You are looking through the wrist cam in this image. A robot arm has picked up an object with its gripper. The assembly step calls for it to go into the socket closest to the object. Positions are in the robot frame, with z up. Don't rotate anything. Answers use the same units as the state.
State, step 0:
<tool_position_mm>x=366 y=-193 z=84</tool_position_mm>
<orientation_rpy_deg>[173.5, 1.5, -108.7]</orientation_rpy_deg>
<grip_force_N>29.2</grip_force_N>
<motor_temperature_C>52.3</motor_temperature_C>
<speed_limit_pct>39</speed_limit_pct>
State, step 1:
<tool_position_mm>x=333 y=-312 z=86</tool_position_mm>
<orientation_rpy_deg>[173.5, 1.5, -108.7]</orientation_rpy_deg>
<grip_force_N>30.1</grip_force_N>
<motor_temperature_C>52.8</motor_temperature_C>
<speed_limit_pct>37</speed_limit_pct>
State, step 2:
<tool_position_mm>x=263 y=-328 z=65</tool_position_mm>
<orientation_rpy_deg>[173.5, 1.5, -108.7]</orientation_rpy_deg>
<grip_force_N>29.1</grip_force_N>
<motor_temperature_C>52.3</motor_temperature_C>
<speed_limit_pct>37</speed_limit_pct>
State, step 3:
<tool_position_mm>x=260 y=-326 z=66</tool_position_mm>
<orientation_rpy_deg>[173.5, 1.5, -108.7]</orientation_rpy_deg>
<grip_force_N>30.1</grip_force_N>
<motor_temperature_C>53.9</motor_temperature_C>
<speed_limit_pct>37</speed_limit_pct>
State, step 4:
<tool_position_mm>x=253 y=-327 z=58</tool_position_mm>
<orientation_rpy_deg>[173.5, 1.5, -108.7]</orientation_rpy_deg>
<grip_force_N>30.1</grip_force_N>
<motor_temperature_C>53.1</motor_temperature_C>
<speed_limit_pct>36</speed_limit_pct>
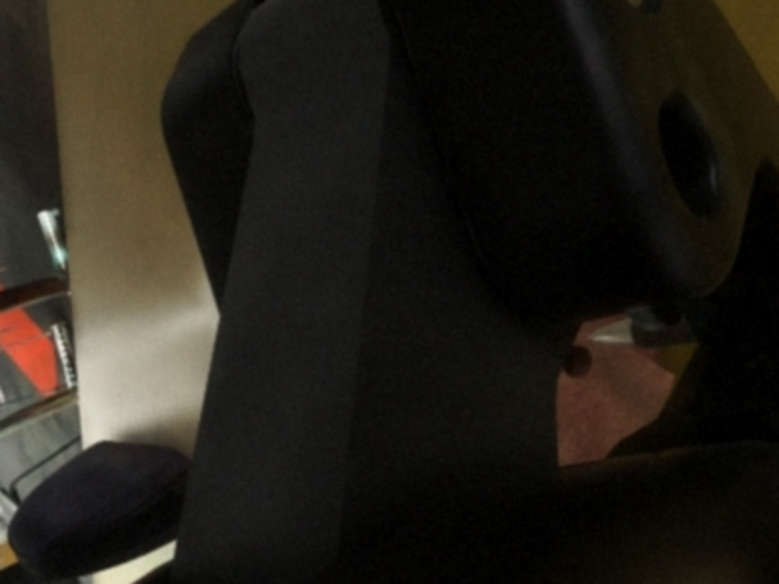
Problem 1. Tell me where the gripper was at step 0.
x=366 y=-193 z=84
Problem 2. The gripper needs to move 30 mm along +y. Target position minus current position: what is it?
x=0 y=30 z=0
